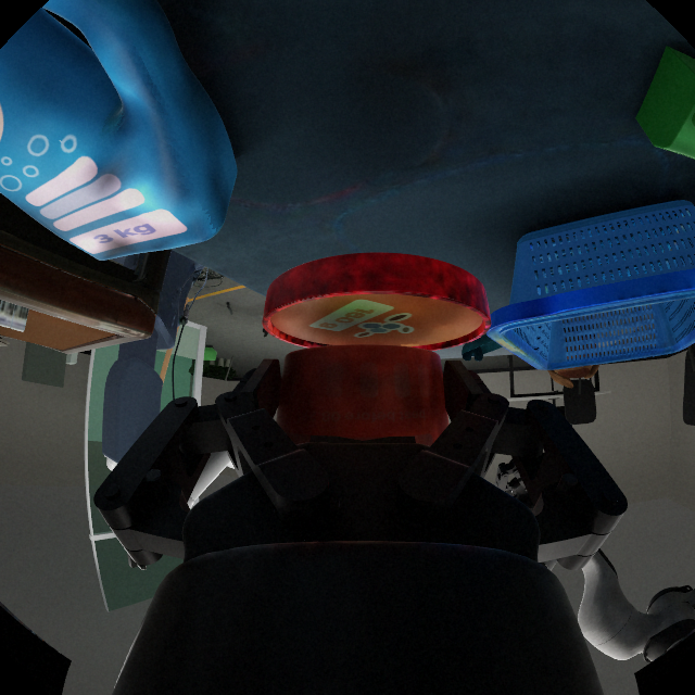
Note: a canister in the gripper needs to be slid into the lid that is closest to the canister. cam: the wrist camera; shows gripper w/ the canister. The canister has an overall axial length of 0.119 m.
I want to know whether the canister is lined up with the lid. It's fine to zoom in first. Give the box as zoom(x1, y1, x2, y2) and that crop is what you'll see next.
zoom(220, 140, 600, 520)
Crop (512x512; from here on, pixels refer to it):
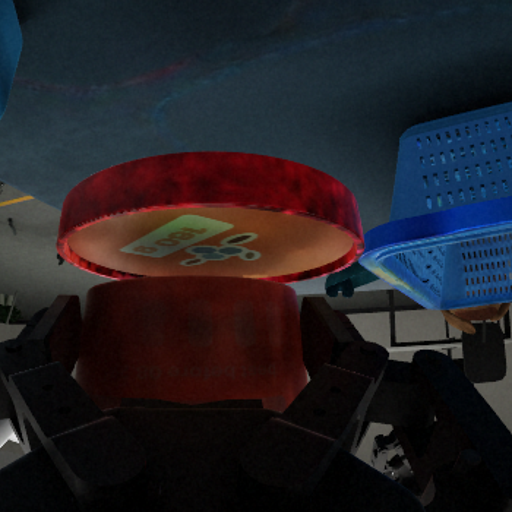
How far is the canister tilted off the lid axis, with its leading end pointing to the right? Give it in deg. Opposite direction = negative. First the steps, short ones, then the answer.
Leading end at [191, 293]
30 mm back along its center line: [191, 368]
If it were straight, that would be at [189, 368]
The difference has a component of 1.2 px to the right
At about 2.54 px/mm, that's 1.2 / 2.54 = 0.5 mm
Its tail end leans asin(0.5 / 30) = 1° that way, so its leading end points to the left
Final answer: -1
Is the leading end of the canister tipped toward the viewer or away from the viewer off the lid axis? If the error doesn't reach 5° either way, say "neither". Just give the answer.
neither
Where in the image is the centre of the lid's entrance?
[210, 260]
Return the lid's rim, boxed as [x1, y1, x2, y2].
[64, 207, 355, 287]
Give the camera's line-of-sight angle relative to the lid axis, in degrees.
76°
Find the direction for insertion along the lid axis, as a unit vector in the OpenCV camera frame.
[0.02, -0.98, 0.20]
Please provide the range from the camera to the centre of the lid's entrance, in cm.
16.2 cm
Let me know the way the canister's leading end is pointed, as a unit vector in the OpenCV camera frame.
[0.01, -0.98, 0.17]
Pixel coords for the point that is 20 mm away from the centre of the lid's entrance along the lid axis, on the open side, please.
[210, 313]
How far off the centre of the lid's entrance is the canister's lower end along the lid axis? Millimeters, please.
10.7 mm
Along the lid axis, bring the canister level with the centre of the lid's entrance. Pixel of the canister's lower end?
[191, 267]
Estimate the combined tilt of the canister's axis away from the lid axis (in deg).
2°
